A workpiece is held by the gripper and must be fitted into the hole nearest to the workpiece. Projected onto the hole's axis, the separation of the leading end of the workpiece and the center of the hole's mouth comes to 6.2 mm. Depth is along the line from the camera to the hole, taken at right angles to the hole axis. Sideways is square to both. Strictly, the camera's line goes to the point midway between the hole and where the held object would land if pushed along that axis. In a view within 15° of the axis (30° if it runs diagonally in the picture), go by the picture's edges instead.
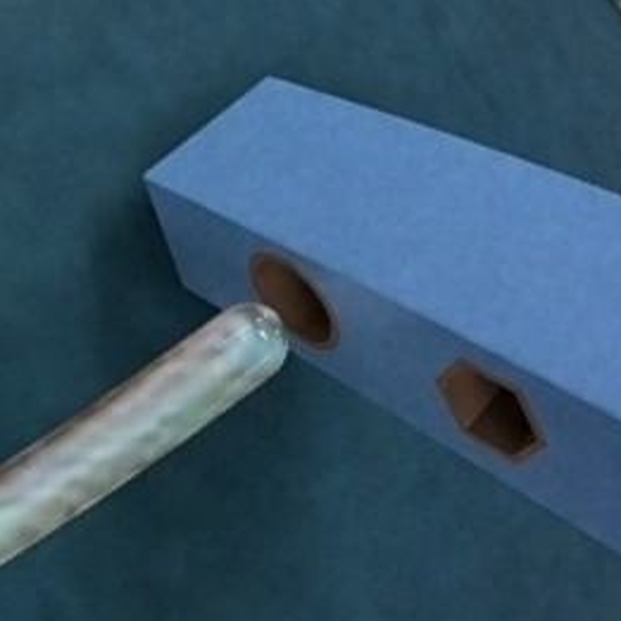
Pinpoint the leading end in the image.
(278, 320)
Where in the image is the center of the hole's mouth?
(292, 302)
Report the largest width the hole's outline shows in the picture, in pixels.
104 px
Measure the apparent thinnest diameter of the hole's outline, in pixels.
45 px
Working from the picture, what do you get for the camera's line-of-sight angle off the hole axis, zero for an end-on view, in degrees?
65 degrees
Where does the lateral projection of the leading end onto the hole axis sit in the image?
(271, 321)
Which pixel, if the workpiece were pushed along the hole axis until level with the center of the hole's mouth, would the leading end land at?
(299, 300)
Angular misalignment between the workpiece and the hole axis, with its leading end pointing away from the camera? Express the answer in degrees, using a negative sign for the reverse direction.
-5
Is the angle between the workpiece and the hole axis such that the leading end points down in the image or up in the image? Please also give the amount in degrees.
down, 5 degrees
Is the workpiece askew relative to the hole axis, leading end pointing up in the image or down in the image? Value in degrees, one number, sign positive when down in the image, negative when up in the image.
5
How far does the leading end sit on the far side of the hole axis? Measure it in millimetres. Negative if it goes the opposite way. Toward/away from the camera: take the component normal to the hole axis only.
-3.0
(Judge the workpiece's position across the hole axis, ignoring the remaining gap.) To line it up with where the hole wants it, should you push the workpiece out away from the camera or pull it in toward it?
Push out
